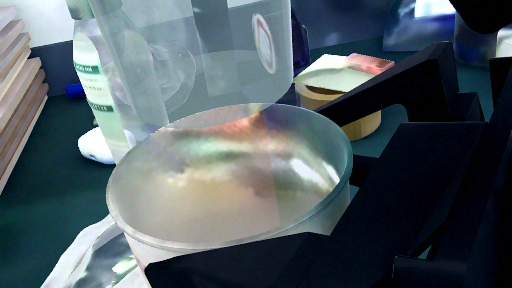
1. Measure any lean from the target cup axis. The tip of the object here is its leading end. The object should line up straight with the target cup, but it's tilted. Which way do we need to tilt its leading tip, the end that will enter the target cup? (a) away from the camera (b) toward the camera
b
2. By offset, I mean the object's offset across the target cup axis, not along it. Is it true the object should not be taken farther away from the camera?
No
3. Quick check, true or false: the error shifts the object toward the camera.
True
